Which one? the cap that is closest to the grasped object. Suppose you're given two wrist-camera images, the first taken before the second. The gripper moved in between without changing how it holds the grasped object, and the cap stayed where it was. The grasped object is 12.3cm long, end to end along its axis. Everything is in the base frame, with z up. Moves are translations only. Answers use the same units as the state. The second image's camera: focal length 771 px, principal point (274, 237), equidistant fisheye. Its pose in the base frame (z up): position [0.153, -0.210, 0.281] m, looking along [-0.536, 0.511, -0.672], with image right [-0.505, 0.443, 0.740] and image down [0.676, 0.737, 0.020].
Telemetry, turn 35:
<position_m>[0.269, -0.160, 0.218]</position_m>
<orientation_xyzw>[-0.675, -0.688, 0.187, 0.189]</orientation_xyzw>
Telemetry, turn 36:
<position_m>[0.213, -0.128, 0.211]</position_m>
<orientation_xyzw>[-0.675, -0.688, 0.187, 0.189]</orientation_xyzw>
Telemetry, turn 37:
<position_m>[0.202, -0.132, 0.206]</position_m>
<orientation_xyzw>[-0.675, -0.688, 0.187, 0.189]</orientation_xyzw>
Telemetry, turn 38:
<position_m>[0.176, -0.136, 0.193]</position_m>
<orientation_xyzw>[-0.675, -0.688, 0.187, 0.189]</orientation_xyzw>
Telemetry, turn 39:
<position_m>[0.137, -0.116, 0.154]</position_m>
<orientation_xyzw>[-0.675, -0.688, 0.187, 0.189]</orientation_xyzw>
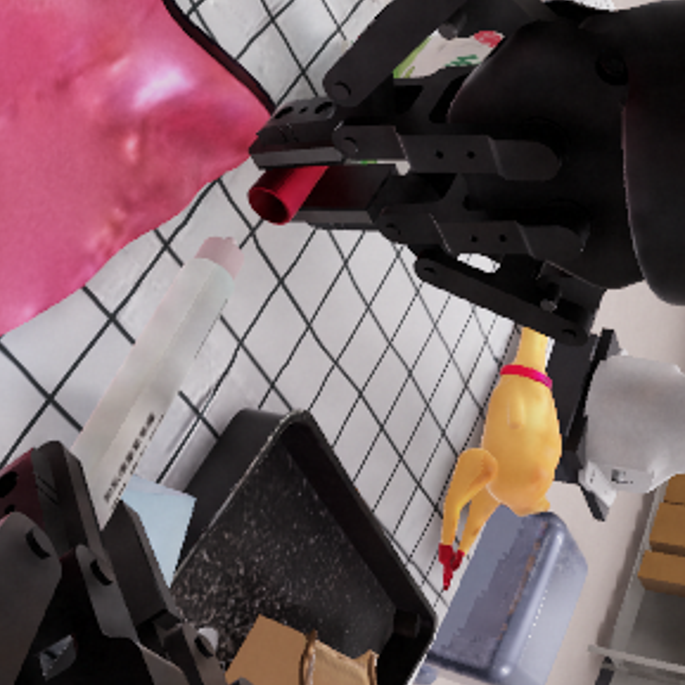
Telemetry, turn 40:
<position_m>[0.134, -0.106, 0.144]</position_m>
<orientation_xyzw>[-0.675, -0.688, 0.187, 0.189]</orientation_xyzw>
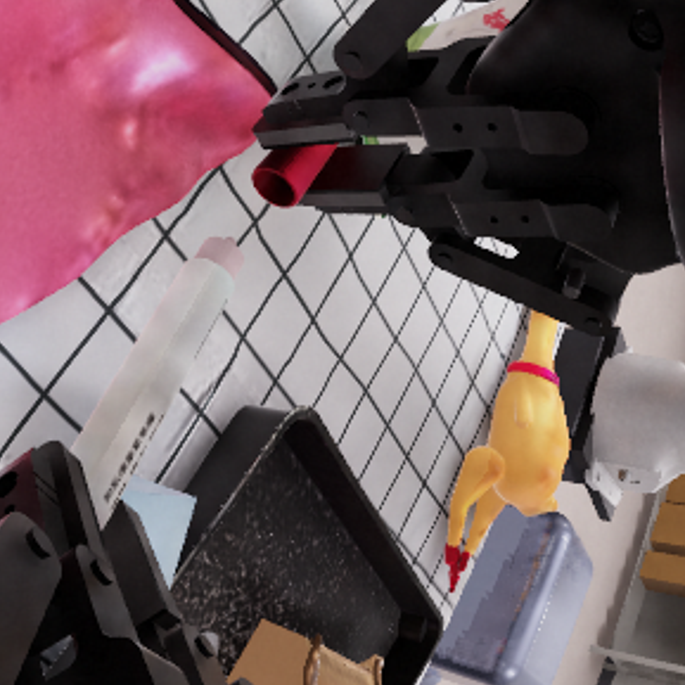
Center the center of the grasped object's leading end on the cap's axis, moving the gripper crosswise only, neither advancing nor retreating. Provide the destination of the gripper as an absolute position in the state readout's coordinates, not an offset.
[0.134, -0.104, 0.142]

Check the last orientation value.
[-0.675, -0.688, 0.187, 0.189]

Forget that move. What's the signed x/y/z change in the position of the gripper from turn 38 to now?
[-0.042, 0.030, -0.049]
